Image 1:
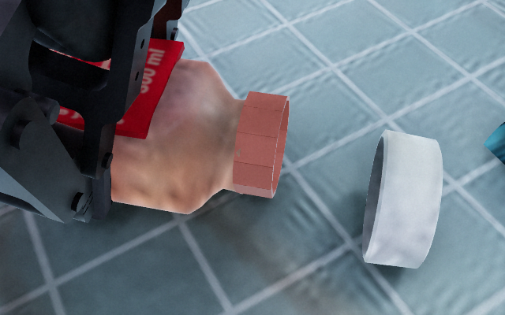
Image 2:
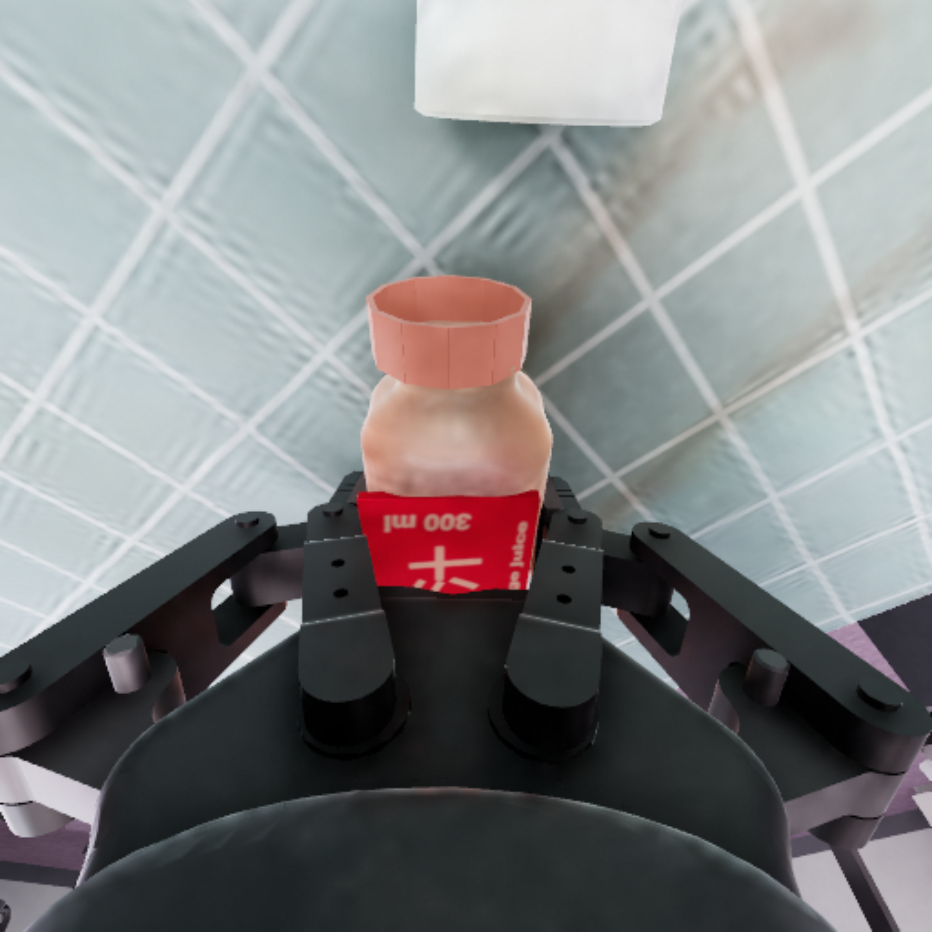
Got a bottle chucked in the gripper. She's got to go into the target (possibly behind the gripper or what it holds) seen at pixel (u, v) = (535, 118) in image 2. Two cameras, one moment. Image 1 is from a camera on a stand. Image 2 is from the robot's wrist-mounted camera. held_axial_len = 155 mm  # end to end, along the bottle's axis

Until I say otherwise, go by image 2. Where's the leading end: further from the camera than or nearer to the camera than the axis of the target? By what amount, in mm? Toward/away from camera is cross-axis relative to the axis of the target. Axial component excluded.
Further, 1 mm
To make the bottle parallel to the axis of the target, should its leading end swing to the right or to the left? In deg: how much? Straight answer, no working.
0 degrees
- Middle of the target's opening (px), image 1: [372, 195]
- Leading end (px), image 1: [281, 146]
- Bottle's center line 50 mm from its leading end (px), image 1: [146, 126]
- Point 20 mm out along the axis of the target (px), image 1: [309, 185]
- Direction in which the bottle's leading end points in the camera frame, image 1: [0.98, 0.16, -0.15]
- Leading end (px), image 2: [449, 297]
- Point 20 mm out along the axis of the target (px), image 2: [523, 241]
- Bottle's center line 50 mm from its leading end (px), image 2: [448, 475]
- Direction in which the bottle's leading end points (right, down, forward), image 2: [0.02, -0.79, -0.61]
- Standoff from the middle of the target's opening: 32 mm
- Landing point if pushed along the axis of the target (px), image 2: [450, 115]
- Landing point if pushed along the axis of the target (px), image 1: [375, 160]
